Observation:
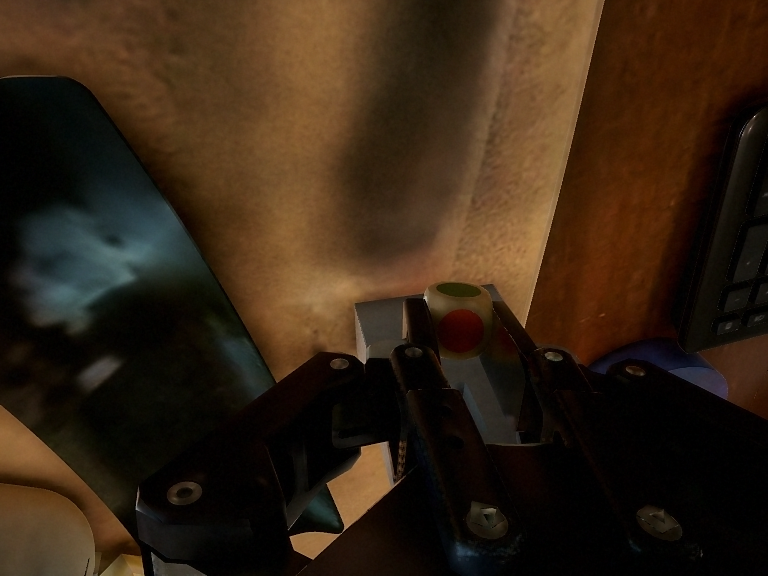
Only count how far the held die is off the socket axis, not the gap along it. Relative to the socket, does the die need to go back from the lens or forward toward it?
Forward toward the lens, 5.1 mm.
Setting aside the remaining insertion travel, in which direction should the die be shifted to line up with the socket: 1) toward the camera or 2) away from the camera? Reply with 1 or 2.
1
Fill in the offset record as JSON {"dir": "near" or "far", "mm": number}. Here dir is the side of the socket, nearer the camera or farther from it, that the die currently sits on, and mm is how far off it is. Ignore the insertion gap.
{"dir": "far", "mm": 5.1}
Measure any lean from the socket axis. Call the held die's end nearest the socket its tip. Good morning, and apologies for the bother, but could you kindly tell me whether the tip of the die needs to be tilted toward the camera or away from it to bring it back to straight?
Away
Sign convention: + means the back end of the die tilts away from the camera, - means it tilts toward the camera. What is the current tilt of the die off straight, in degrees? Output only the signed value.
+19
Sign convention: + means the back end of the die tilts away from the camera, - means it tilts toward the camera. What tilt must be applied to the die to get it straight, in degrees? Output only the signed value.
-19
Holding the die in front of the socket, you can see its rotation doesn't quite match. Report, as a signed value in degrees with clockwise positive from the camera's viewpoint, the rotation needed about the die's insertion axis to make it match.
-11 degrees
